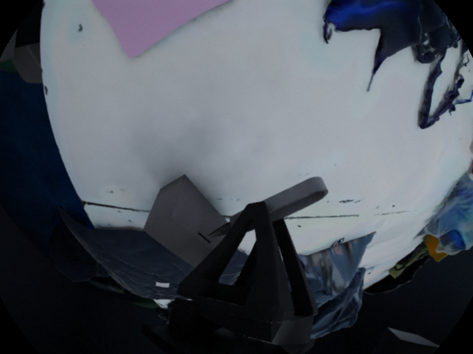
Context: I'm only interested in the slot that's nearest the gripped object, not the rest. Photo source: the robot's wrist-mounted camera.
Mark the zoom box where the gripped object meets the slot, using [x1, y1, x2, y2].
[160, 180, 260, 280]
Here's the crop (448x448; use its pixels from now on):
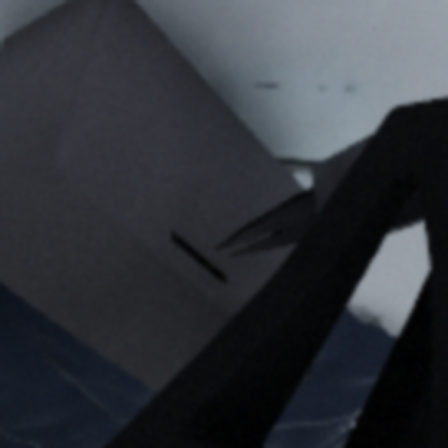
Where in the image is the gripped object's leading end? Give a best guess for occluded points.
(219, 254)
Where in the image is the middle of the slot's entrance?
(199, 258)
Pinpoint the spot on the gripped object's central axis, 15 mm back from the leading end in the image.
(276, 232)
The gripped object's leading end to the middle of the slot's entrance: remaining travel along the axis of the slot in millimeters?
4.9 mm
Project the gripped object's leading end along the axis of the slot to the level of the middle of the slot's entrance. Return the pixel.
(200, 261)
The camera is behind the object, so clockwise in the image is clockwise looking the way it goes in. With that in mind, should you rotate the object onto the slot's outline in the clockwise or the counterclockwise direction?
Rotate it in the clockwise direction.
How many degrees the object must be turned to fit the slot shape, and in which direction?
15° clockwise
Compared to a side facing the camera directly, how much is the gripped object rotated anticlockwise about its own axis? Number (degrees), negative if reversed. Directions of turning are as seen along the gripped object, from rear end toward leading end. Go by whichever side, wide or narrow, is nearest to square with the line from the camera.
-29
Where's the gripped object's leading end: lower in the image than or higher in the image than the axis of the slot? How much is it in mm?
0.5 mm lower
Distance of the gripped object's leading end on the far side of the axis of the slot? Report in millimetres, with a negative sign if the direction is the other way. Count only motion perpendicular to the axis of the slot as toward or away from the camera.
-0.2
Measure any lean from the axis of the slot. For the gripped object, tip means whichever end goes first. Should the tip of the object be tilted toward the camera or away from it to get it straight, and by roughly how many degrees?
Toward the camera, 9°
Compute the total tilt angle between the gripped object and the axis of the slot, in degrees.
9
